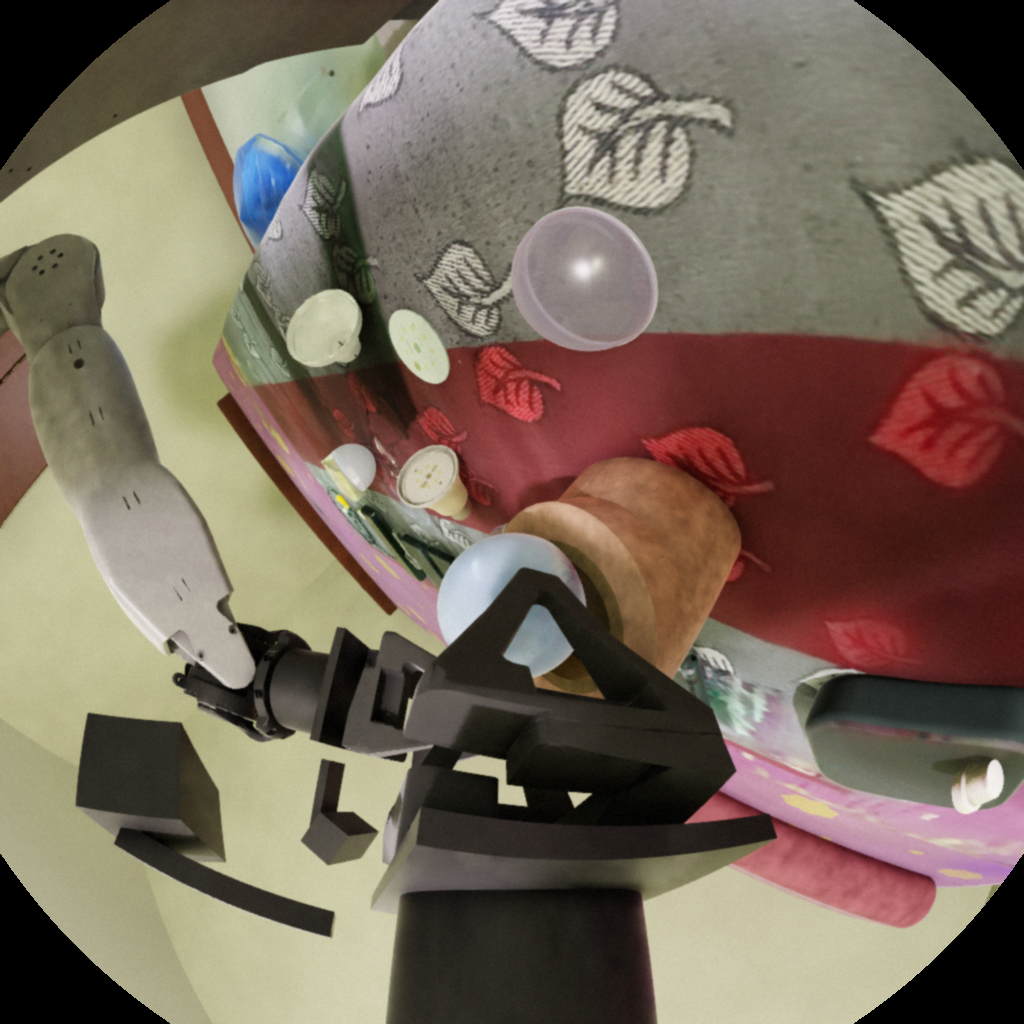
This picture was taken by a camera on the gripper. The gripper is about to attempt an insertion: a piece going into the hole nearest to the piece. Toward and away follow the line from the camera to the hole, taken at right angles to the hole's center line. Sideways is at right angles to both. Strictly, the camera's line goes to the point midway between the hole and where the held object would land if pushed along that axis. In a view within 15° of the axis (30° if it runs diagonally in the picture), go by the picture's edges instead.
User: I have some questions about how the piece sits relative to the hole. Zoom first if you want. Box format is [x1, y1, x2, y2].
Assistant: [360, 420, 650, 710]
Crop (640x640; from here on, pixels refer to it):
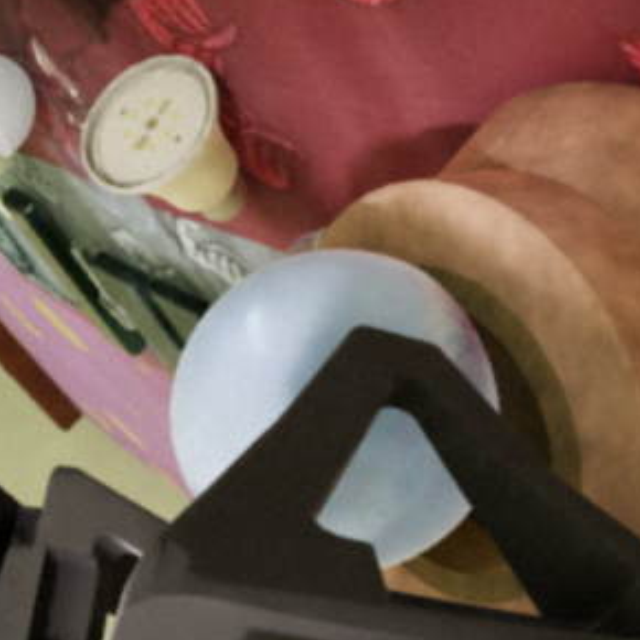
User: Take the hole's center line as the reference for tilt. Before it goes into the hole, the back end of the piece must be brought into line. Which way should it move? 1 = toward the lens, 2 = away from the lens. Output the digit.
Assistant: 2
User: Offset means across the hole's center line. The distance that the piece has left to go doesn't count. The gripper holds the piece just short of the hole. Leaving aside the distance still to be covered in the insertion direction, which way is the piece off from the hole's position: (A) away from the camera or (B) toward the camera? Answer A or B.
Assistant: B
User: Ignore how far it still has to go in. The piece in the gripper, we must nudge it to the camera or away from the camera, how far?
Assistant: Away from the camera, 8.6 mm.
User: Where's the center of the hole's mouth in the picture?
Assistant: (437, 440)
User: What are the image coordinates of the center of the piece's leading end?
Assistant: (383, 397)
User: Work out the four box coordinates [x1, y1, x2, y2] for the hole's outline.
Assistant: [345, 298, 551, 574]
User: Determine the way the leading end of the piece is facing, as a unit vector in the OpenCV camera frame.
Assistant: [0.73, -0.08, 0.68]
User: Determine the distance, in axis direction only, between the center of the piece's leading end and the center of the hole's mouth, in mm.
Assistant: 16.2
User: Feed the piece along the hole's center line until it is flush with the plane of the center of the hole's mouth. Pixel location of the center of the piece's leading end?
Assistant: (443, 377)
